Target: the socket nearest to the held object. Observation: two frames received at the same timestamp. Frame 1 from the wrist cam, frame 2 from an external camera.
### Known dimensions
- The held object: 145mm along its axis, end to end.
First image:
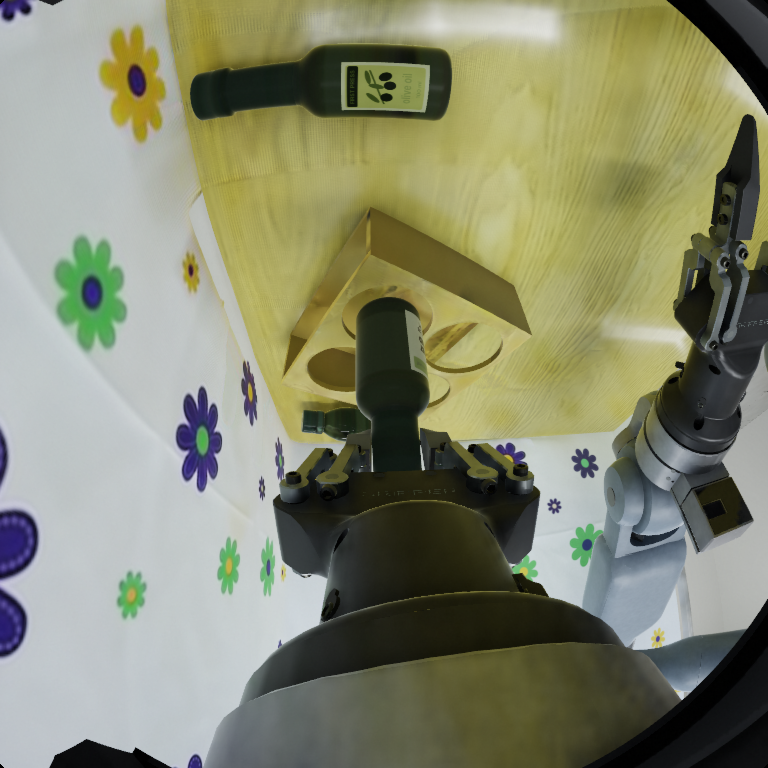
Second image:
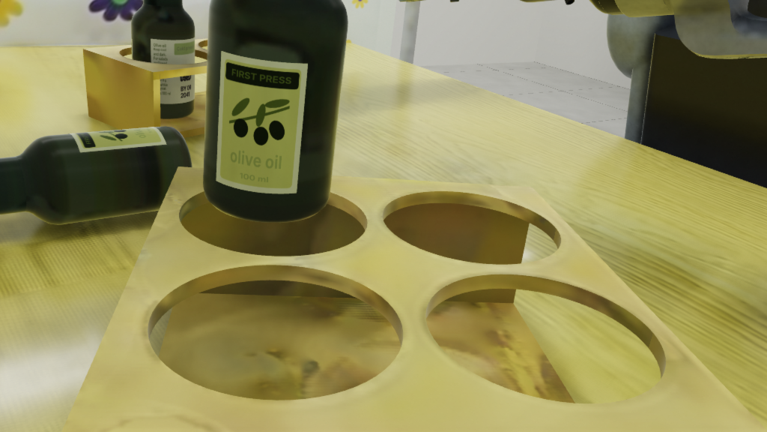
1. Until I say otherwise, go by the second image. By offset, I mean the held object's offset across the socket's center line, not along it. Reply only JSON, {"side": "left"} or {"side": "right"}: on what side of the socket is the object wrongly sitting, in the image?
{"side": "left"}

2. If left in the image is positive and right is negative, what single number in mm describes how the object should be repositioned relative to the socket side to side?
-3.5 mm

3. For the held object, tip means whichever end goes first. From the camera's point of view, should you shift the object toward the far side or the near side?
The near side
